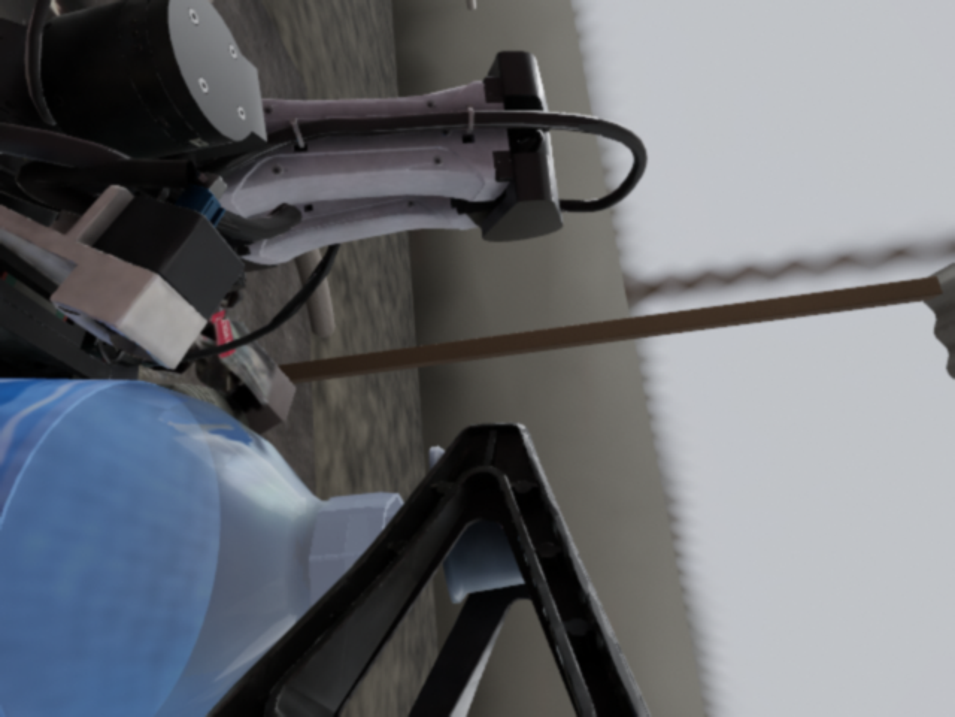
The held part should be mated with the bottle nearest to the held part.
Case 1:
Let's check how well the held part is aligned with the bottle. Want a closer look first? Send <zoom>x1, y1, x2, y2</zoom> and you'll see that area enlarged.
<zoom>240, 427, 530, 717</zoom>
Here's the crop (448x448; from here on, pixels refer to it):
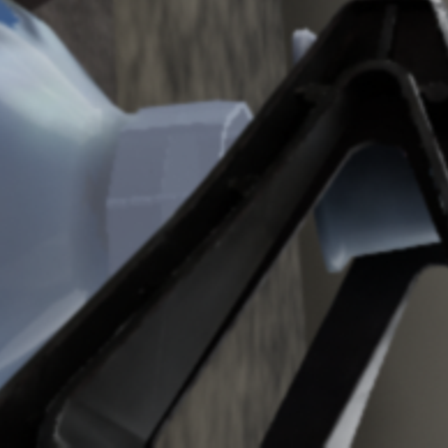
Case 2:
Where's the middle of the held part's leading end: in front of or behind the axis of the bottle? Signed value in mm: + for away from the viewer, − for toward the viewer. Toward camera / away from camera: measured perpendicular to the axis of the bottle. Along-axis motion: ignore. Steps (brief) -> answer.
Leading end at (312, 147), bottle at (247, 193)
Gap along the axis ≈ 12.2 mm
Pushed straight on, it lands at (231, 156)
Its miss has a component of 13.9 px toward the viewer
Scale that way ≈ 1.81 px/mm
Offset = 13.9 / 1.81 = 7.7 mm
Answer: -7.7
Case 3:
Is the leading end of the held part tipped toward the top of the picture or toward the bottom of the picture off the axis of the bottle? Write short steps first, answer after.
Leading end at (312, 147)
10 mm back along its center line: (380, 136)
If it were straight, that would be at (380, 140)
The difference has a component of 4.8 px toward the top of the picture
At about 7.12 px/mm, that's 4.8 / 7.12 = 0.7 mm
Its tail end leans asin(0.7 / 10) = 4° that way, so its leading end points toward the bottom of the picture
Answer: Down
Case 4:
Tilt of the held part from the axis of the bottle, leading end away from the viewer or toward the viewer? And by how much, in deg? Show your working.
If it were straight, the held part would be seen about 79° from end-on
It's seen about 85° from end-on
Its tail end leans 85 - 79 = 6° away from the viewer, so its leading end points toward the viewer
Answer: 6° toward
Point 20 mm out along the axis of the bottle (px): (375, 181)
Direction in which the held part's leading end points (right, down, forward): [-0.99, 0.16, -0.03]
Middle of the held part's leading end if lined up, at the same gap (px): (325, 186)
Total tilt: 7°
